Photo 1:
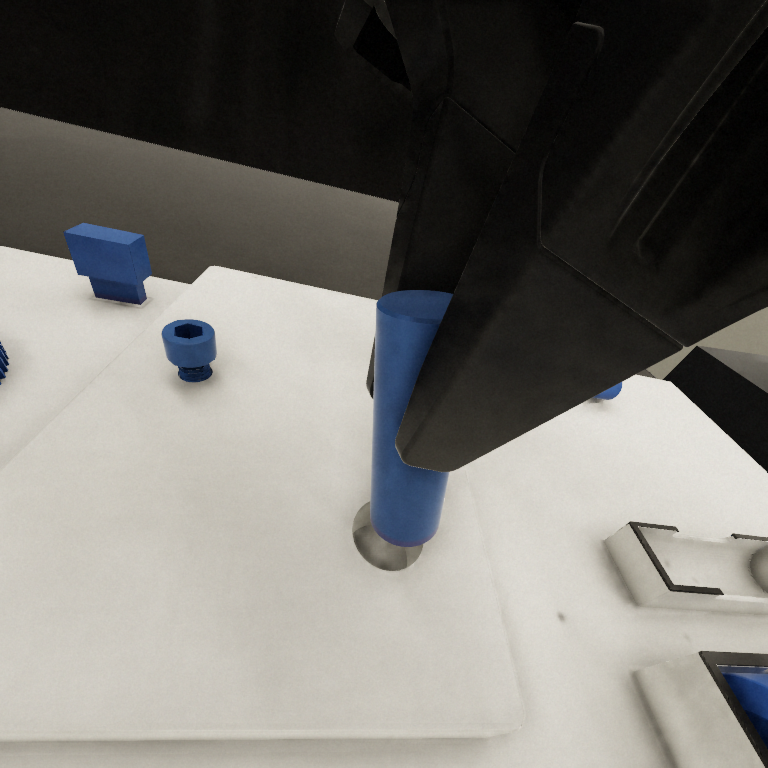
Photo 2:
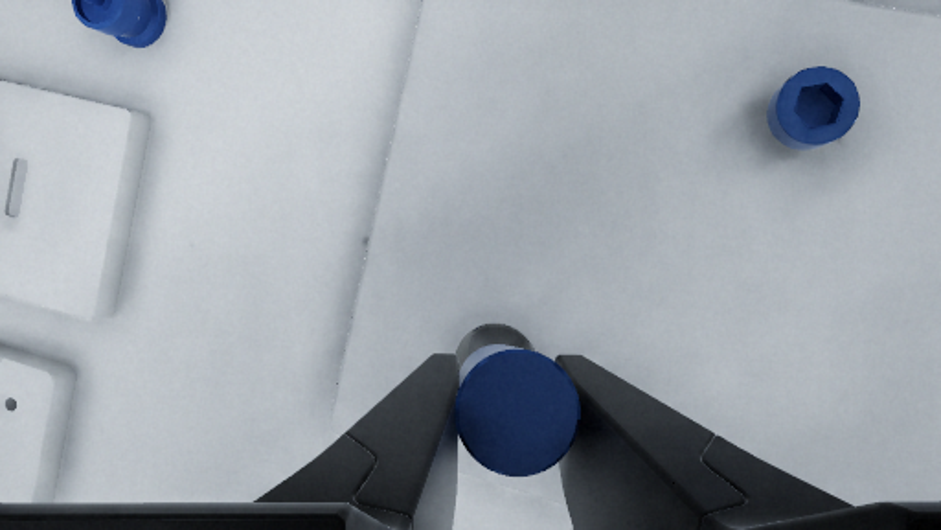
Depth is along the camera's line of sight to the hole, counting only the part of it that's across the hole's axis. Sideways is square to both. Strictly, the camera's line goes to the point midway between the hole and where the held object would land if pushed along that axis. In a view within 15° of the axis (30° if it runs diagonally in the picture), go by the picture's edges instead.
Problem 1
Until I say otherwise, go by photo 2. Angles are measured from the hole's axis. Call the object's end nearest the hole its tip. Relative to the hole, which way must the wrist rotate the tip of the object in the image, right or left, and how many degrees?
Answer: Right, 11.8 degrees

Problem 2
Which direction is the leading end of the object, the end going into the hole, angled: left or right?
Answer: left

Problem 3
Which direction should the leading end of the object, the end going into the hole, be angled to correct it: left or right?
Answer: right

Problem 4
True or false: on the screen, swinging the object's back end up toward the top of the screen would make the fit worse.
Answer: True

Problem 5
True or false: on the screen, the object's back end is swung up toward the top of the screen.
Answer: True

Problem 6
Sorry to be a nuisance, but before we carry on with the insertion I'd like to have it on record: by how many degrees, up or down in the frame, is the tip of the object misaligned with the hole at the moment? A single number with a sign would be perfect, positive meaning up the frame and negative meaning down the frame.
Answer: -8.4°

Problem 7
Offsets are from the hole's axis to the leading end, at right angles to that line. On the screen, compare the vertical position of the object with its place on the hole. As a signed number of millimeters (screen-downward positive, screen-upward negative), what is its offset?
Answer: +3 mm

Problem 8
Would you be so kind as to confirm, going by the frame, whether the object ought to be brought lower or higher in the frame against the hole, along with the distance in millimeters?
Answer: Higher, 3 mm

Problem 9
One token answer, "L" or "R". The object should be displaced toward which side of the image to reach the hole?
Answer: L
